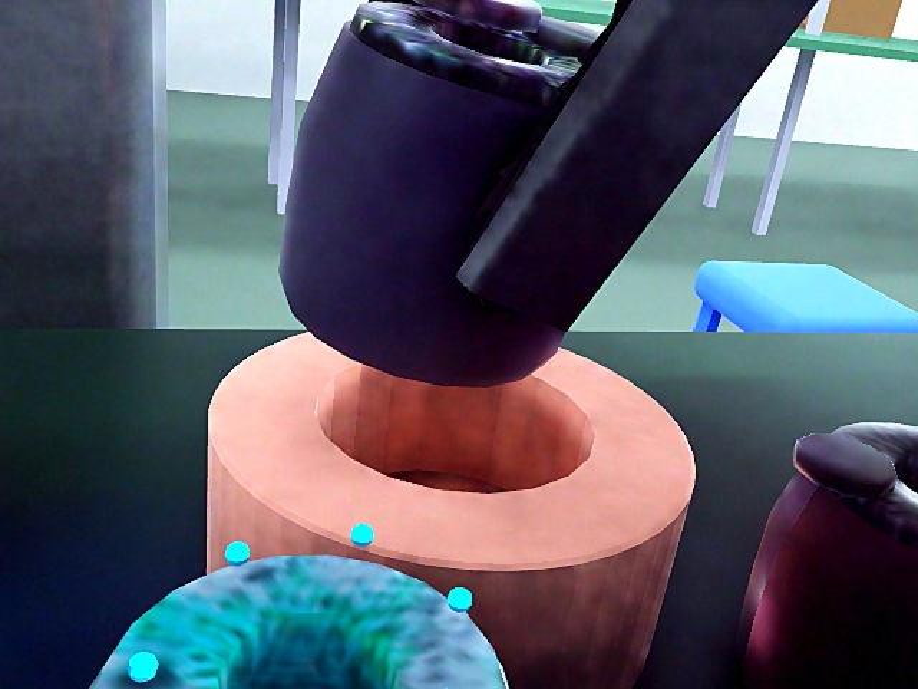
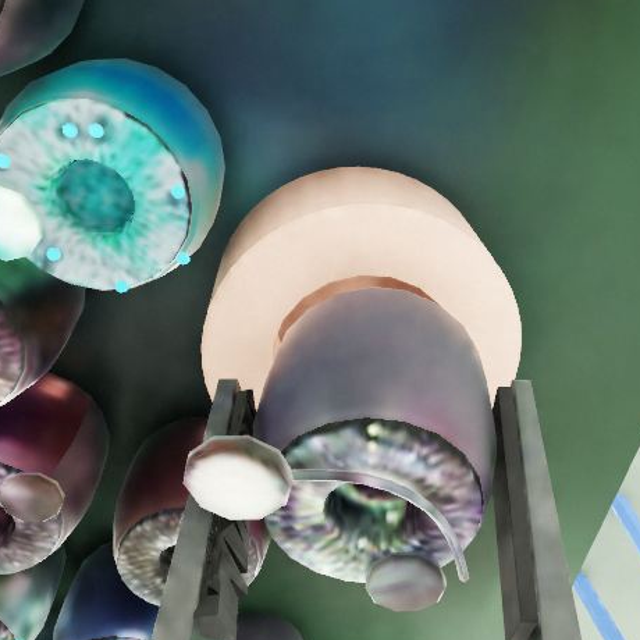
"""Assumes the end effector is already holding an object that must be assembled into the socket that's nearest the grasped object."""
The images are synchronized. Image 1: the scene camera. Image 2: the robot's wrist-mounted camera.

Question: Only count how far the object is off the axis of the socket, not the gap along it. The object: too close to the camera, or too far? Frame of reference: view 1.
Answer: Too close

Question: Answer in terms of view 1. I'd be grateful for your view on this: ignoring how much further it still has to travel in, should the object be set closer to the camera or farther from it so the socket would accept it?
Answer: farther

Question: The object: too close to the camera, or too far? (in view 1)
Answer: Too close

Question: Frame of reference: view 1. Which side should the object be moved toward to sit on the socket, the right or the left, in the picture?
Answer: right

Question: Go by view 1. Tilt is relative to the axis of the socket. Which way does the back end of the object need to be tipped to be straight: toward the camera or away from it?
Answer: The back end needs to be tipped away from the camera.

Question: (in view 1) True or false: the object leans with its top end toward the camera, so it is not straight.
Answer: True

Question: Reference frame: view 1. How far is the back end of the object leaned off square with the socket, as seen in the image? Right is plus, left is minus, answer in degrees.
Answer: 8°
